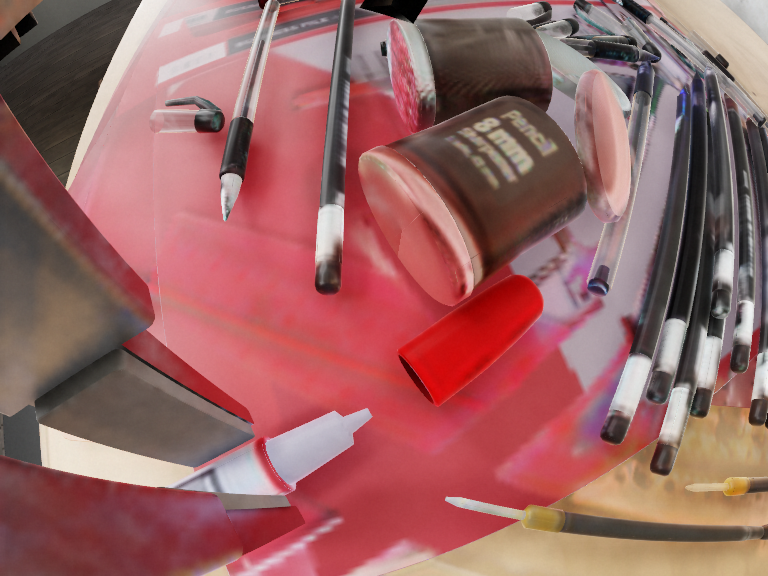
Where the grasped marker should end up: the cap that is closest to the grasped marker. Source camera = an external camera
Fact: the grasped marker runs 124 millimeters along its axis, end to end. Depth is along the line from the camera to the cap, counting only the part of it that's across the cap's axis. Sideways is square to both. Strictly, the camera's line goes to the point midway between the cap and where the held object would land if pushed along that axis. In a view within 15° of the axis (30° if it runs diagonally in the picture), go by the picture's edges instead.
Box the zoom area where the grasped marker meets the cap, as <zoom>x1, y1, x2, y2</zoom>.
<zoom>220, 310, 480, 570</zoom>
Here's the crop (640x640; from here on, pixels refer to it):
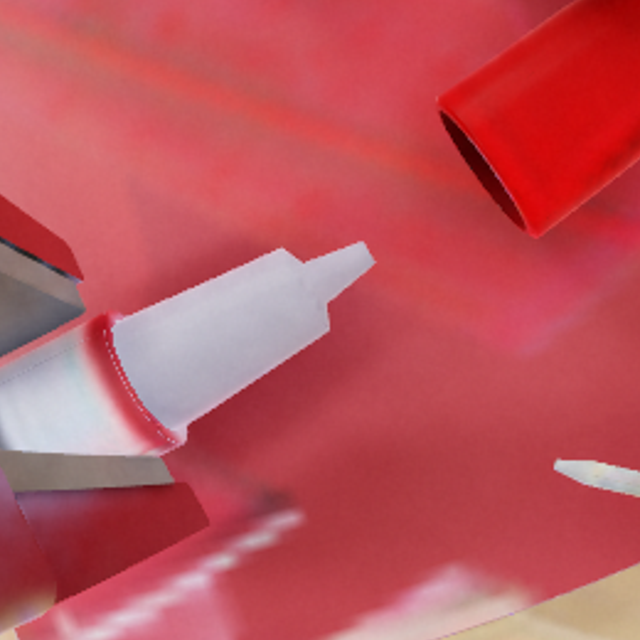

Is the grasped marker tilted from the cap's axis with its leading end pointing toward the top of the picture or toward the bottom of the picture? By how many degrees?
down, 4.2°

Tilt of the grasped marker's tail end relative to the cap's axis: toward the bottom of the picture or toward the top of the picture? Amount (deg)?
up, 4.2°

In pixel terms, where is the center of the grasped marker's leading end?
(369, 252)

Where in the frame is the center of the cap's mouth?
(482, 171)

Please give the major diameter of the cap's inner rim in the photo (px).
147 px

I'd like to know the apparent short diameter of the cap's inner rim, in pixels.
17 px

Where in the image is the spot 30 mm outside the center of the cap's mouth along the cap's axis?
(212, 351)

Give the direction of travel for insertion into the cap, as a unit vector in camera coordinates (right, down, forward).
[0.82, -0.54, 0.18]

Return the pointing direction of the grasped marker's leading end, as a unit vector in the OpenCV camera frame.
[0.86, -0.48, 0.17]

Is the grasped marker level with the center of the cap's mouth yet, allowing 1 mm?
no

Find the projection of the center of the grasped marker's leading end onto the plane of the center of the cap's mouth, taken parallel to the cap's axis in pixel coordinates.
(481, 174)
